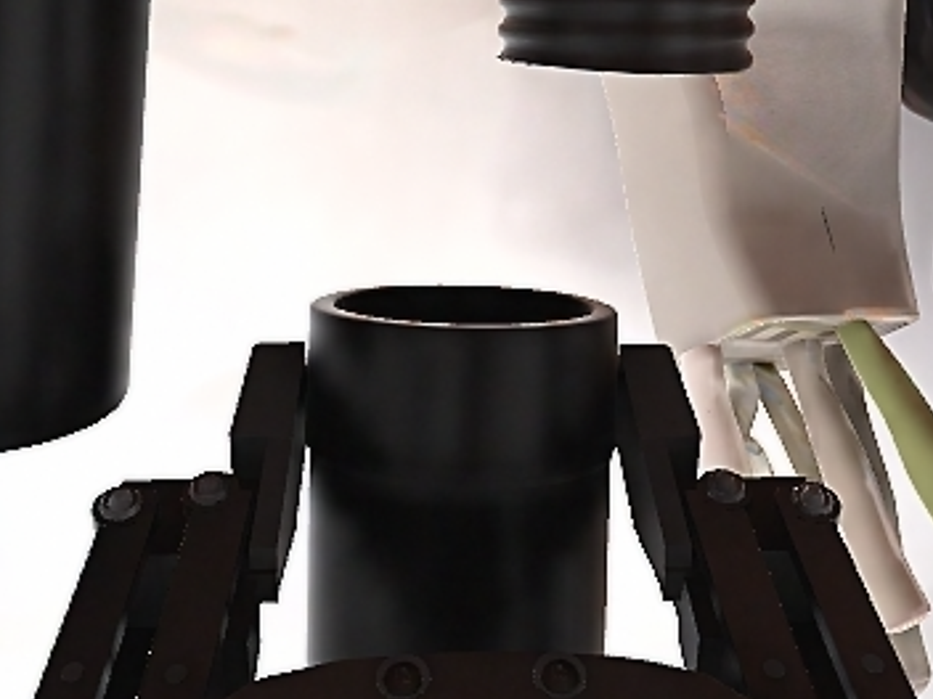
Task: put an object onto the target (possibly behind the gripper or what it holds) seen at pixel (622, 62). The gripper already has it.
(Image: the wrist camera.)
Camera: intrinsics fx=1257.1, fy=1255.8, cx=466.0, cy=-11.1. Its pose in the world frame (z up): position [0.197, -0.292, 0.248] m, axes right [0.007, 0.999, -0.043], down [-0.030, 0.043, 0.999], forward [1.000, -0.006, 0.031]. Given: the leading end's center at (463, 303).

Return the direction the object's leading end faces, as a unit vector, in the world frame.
[0.14, -0.02, -0.99]
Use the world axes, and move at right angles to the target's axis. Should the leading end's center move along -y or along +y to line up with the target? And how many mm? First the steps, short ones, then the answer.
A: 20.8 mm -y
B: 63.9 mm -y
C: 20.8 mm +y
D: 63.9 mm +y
Move right ≈ 20.7 mm, along [-0.06, 1.00, 0.00]
Move to the far side ≈ 1.3 mm, along [1.00, 0.06, 0.00]
y: 20.7 × 1.0 + 1.3 × 0.06 = 20.8 mm
Answer: C
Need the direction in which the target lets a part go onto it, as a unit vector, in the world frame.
[0.00, 0.00, -1.00]
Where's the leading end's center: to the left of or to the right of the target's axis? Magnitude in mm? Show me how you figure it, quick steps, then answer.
Leading end at (463, 303), target at (622, 62)
Gap along the axis ≈ 35.0 mm
Pushed straight on, it lands at (474, 55)
Its miss has a component of 148.4 px left
Scale that way ≈ 7.16 px/mm
Offset = 148.4 / 7.16 = 20.7 mm
Answer: Left, 20.7 mm
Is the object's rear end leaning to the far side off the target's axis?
No
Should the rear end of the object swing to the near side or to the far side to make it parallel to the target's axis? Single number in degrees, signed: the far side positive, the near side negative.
+8
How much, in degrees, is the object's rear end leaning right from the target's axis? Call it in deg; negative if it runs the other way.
+2
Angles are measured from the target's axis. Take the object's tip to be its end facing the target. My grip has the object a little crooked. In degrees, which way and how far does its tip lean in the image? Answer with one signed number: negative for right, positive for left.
2°
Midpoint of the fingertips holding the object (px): (462, 399)
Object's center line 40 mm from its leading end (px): (456, 600)
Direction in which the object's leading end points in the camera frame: [0.02, -0.99, 0.10]
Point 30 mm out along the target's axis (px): (612, 274)
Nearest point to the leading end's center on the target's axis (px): (611, 309)
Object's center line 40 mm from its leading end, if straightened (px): (451, 582)
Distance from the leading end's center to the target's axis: 20.8 mm
